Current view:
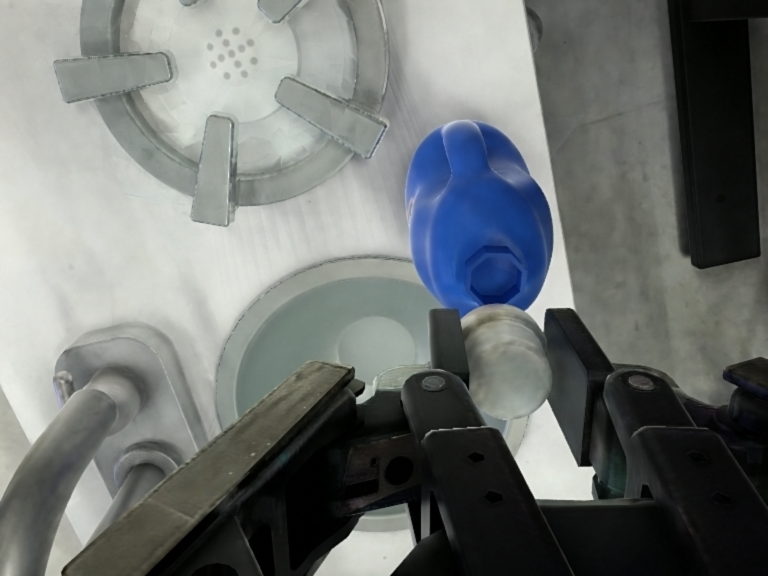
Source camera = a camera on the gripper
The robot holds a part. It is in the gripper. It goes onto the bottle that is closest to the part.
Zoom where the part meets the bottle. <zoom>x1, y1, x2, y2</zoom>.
<zoom>400, 200, 650, 450</zoom>
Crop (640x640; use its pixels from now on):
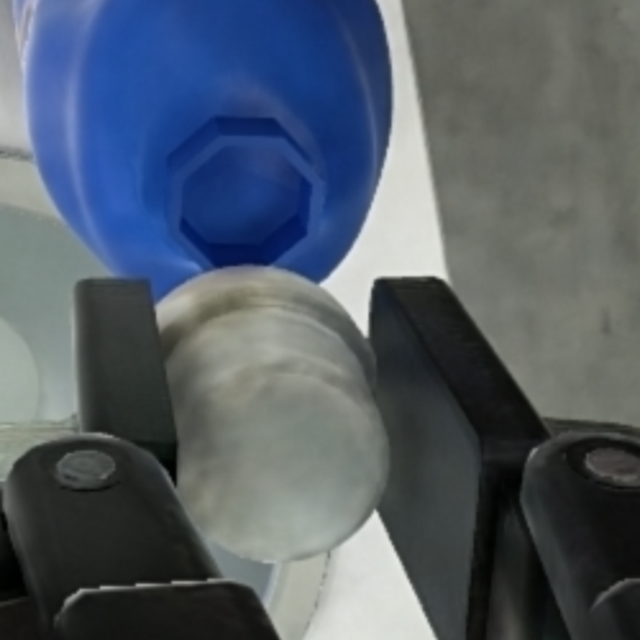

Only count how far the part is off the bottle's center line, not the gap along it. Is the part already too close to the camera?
No

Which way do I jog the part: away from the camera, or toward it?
toward

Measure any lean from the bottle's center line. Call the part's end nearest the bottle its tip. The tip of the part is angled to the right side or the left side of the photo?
It is angled to the left side.

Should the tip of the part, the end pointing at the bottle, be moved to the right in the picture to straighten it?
Yes

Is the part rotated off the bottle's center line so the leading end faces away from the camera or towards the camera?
away

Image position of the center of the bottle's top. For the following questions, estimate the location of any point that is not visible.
(246, 208)

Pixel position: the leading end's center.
(245, 381)

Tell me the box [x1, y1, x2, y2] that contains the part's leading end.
[123, 263, 367, 494]

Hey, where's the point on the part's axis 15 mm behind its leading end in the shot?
(267, 432)

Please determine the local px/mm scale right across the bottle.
8.3

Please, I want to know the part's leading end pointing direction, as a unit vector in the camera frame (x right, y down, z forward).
[0.02, -0.23, 0.97]

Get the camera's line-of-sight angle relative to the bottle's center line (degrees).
21.7

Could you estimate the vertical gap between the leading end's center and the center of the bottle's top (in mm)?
40.5

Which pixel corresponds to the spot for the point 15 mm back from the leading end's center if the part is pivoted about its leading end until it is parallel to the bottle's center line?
(265, 451)

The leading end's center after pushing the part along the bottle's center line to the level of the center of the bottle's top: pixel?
(204, 236)
